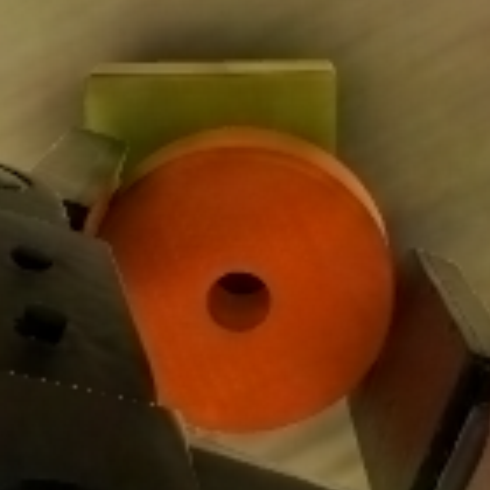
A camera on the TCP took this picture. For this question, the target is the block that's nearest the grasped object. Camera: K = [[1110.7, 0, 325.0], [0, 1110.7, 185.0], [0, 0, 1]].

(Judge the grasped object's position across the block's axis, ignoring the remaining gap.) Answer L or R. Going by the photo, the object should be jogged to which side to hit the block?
L

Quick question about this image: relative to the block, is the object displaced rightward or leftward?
It's displaced rightward.

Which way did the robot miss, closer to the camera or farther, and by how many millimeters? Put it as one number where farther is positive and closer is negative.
+7.8 mm

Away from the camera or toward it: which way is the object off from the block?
away

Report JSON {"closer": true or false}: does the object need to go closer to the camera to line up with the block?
{"closer": true}

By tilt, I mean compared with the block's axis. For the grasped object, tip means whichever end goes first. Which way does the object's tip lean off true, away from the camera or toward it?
Toward
